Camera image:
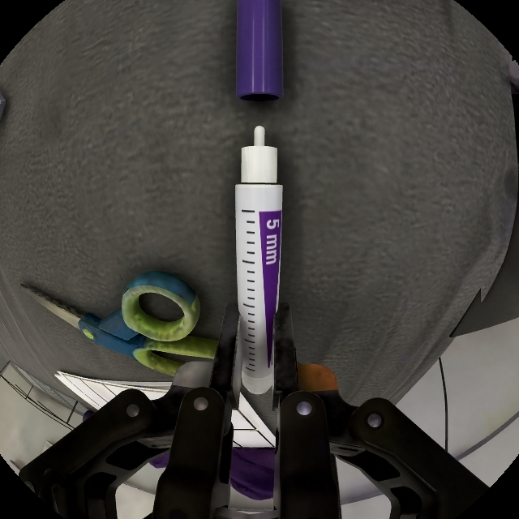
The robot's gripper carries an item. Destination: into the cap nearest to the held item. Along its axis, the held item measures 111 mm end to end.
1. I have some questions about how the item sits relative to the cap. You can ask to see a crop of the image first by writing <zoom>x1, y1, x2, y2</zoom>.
<zoom>170, 50, 360, 240</zoom>
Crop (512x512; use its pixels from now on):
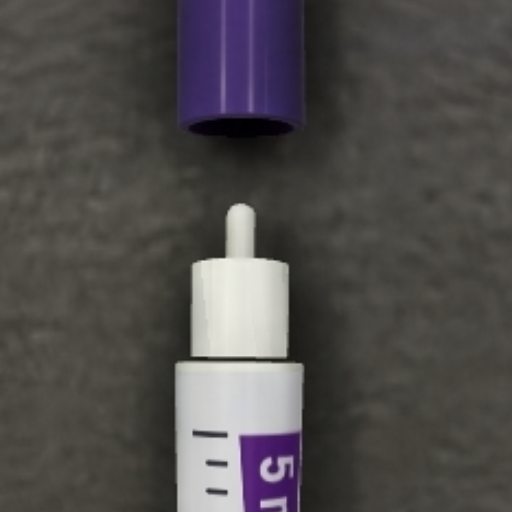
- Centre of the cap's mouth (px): (241, 127)
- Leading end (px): (241, 204)
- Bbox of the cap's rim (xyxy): [188, 117, 294, 136]
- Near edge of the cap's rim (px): (241, 117)
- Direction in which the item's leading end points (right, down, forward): [0.01, -0.94, -0.33]
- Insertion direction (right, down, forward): [0.00, -0.87, -0.50]
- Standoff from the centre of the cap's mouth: 0.0100 m
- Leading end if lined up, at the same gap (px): (241, 204)
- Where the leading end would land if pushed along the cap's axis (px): (240, 125)
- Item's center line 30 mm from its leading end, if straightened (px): (241, 438)
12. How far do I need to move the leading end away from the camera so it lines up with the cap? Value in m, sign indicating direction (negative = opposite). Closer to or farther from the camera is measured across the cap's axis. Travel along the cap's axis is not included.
0.0015
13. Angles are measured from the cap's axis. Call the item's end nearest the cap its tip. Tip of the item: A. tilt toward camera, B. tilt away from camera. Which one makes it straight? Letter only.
A
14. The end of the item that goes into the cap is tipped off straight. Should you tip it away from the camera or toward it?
toward
